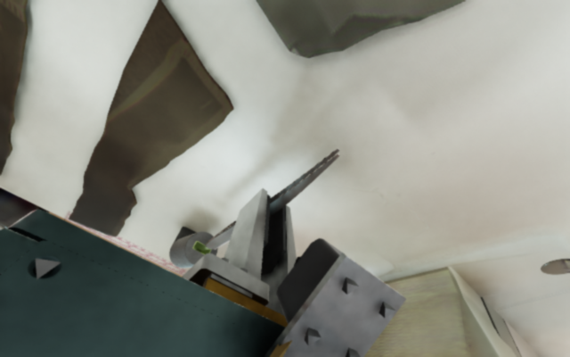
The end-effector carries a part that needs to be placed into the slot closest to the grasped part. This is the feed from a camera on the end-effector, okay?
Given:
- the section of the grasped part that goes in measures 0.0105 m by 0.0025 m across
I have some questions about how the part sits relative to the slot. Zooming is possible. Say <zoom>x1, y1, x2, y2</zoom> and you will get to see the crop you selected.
<zoom>130, 200, 230, 300</zoom>
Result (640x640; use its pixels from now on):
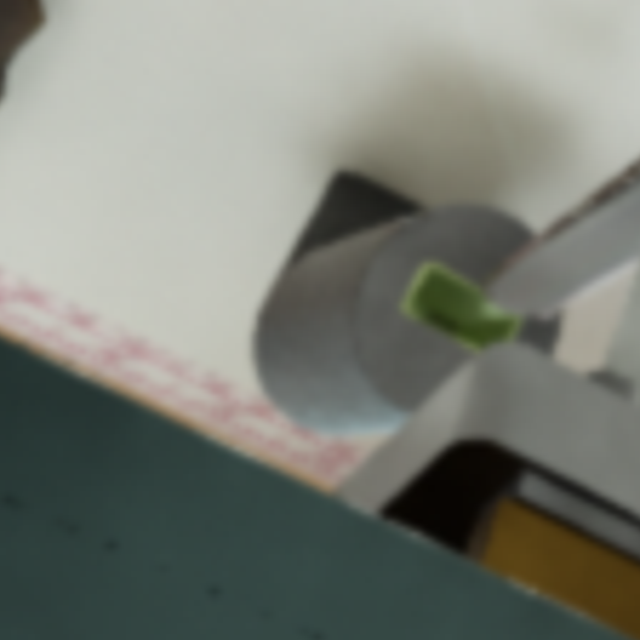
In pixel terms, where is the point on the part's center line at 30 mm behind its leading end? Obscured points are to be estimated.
[611, 230]
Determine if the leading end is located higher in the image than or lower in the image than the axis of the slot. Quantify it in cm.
lower, 0.1 cm
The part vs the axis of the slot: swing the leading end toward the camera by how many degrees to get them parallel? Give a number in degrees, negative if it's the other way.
-5
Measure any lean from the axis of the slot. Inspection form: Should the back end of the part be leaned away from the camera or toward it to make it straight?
The back end should be leaned 5° toward the camera.
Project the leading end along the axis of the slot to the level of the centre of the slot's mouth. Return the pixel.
[462, 315]
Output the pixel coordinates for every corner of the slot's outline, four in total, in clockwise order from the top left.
[430, 264], [519, 313], [496, 358], [405, 309]
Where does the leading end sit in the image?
[499, 308]
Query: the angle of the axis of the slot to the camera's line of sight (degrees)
22°
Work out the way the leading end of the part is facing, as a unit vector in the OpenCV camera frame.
[-0.65, 0.49, 0.59]
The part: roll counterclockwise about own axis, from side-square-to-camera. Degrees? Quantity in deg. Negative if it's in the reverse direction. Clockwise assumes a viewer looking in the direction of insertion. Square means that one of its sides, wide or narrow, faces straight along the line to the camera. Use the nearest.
30
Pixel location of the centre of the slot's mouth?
[463, 311]
